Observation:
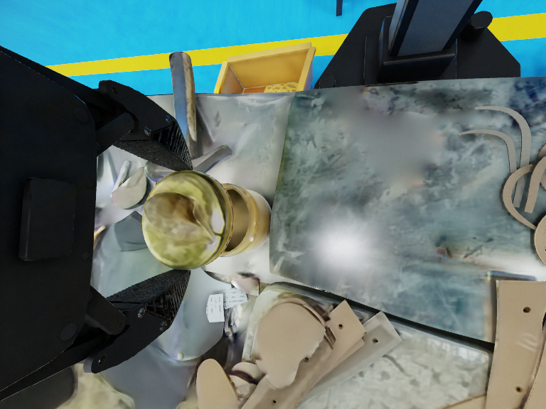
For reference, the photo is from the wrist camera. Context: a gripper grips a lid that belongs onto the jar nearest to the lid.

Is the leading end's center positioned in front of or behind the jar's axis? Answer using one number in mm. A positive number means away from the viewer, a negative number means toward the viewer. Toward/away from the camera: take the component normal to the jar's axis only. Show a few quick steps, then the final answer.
Leading end at [190, 219], jar at [216, 219]
Gap along the axis ≈ 44.0 mm
Pushed straight on, it lands at [216, 220]
Its miss has a component of 0.0 px away from the viewer
Scale that way ≈ 0.82 px/mm
Offset = 0.0 / 0.82 = 0.0 mm
=> 0.0
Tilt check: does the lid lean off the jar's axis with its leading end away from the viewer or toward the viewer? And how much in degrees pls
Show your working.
If it were straight, the lid would be seen about 37° from end-on
It's seen about 36° from end-on
Its tail end leans 37 - 36 = 1° toward the viewer, so its leading end points away from the viewer
=> 1° away
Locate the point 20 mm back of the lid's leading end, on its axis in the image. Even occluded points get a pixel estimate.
[173, 219]
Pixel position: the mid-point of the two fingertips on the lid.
[194, 219]
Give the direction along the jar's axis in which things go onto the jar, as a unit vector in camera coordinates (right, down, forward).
[0.27, 0.09, 0.96]
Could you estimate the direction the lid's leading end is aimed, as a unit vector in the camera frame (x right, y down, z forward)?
[0.25, 0.07, 0.96]
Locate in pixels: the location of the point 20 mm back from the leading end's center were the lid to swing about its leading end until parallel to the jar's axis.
[173, 218]
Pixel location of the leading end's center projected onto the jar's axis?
[190, 218]
